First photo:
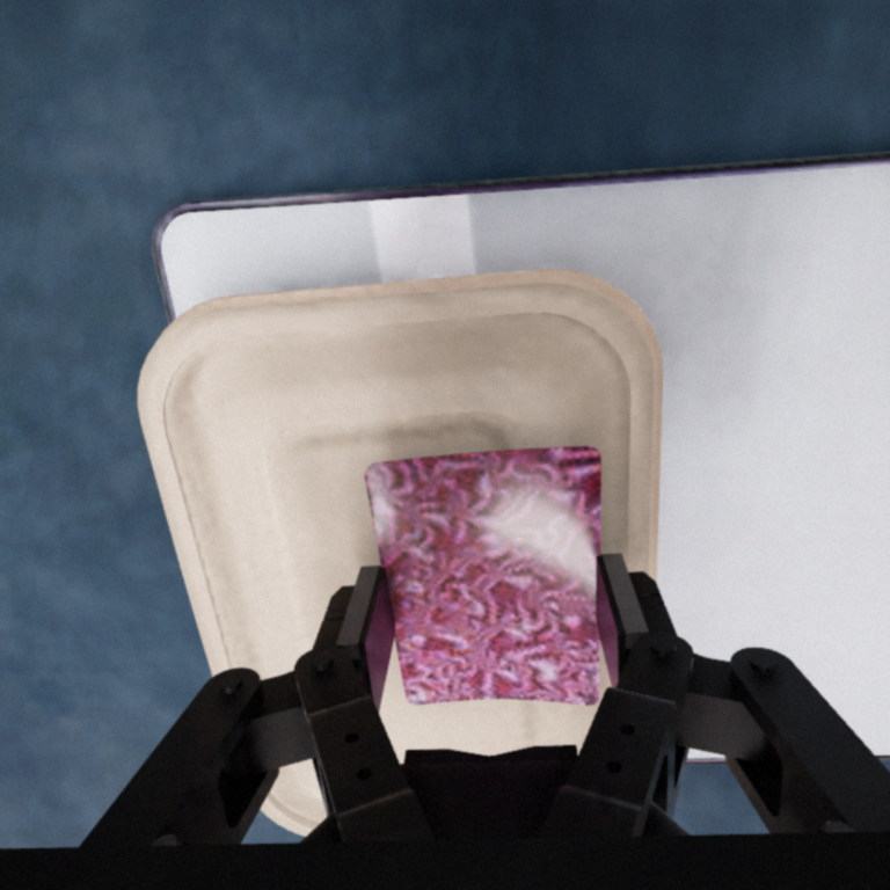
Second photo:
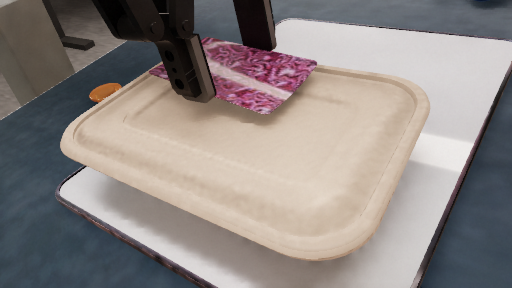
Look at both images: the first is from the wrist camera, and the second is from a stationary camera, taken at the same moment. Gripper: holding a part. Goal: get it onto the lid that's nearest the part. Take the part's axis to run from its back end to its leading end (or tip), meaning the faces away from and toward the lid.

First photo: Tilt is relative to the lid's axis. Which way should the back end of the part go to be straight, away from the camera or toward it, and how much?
Toward the camera, 5.7 degrees.
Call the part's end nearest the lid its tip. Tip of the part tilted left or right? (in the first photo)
Left
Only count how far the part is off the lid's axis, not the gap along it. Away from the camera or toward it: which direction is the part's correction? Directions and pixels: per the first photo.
Away from the camera.
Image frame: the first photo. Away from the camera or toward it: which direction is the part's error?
Toward the camera.
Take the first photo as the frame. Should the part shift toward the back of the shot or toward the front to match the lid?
Toward the back
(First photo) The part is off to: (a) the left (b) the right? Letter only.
b
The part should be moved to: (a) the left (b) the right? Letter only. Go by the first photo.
a
